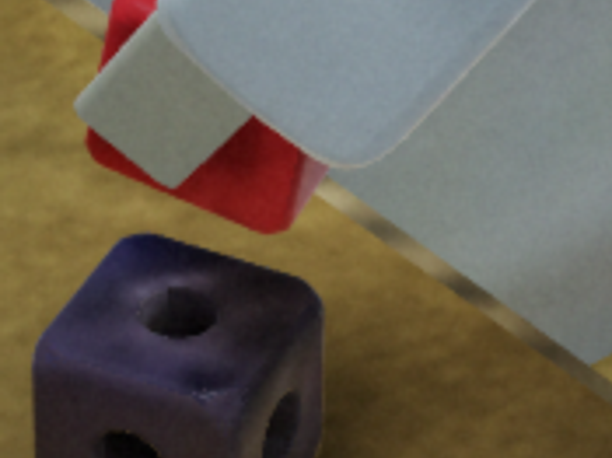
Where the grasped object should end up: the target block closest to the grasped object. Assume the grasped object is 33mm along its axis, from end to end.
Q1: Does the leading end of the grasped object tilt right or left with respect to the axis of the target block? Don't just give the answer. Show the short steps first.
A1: Leading end at (223,141)
10 mm back along its center line: (233,93)
If it were straight, that would be at (222,88)
The difference has a component of 10.5 px right
At about 6.8 px/mm, that's 10.5 / 6.8 = 1.5 mm
Its upper end leans asin(1.5 / 10) = 9° that way, so its leading end points left
=> Left
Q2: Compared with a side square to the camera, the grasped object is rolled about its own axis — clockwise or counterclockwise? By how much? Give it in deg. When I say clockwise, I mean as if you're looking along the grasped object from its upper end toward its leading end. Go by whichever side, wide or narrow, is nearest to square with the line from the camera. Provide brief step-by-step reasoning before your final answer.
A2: Across its leading end, its midline runs from (124,99) to (322,183)
Square to the camera, that would run from (115,118) to (330,164)
So it's rolled about 16° clockwise
=> Clockwise, 16 degrees
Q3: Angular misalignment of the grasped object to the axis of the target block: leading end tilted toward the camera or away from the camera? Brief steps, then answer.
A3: If it were straight, the grasped object would be seen about 52° from end-on
It's seen about 47° from end-on
Its upper end leans 52 - 47 = 5° toward the camera, so its leading end points away from the camera
=> Away
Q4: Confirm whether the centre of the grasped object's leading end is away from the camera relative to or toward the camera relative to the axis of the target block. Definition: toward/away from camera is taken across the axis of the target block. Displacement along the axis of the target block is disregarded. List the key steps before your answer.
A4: Leading end at (223,141), target block at (178,311)
Gap along the axis ≈ 24.9 mm
Pushed straight on, it lands at (223,271)
Its miss has a component of 39.1 px away from the camera
Scale that way ≈ 4.2 px/mm
Offset = 39.1 / 4.2 = 9.3 mm
=> Away
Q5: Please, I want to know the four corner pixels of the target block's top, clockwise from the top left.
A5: (129,219), (325,279), (229,405), (29,343)
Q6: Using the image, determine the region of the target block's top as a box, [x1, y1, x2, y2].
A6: [29, 219, 325, 405]
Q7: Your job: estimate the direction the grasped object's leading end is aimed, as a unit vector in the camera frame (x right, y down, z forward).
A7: [-0.22, 0.70, 0.68]
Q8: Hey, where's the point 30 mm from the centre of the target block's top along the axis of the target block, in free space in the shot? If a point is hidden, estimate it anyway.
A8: (177,153)
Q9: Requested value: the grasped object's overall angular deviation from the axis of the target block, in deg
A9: 10 degrees
